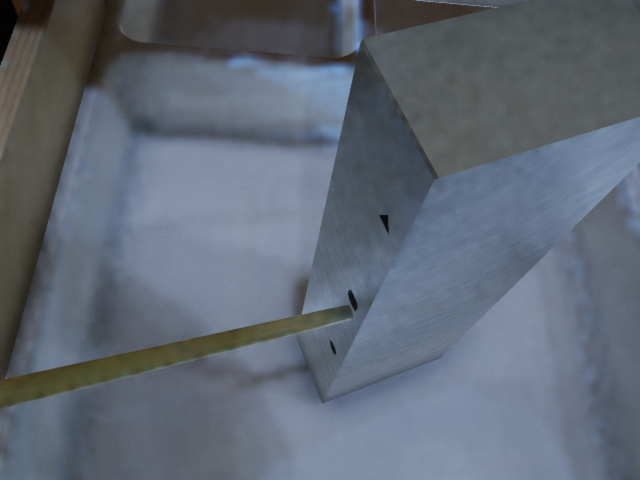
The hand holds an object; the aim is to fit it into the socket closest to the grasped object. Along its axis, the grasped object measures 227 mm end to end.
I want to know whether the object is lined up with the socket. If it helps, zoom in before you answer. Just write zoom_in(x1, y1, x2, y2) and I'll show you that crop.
zoom_in(270, 270, 410, 410)
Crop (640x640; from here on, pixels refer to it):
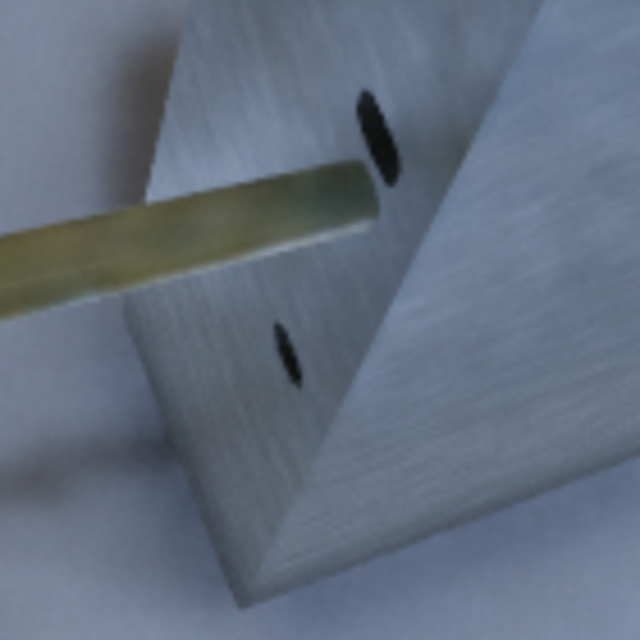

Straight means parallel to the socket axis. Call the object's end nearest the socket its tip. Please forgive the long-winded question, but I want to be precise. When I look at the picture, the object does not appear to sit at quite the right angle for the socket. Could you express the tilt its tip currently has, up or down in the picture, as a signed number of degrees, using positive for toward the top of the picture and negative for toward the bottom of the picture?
-6°

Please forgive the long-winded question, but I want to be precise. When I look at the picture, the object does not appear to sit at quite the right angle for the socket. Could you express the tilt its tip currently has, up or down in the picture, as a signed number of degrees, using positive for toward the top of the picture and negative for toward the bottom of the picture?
-6°

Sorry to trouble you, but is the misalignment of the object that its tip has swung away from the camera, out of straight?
Yes

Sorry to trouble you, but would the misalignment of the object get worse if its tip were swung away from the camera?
Yes

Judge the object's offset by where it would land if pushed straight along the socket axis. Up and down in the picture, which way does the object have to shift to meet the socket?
Up

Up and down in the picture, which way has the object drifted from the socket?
Down

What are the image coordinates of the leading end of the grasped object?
(361, 193)

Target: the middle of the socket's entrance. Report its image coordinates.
(378, 138)

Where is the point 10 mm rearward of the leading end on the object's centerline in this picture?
(208, 229)

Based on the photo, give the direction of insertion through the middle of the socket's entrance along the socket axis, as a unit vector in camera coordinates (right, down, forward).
[0.92, -0.29, 0.25]

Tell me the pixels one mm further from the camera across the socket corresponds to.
4.5

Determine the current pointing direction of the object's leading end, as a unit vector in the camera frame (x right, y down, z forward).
[0.90, -0.16, 0.41]

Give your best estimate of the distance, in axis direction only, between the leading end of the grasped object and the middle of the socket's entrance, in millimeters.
2

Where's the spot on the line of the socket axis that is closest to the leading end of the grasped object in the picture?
(349, 148)

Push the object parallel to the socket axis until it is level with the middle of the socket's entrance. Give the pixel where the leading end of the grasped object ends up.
(389, 183)
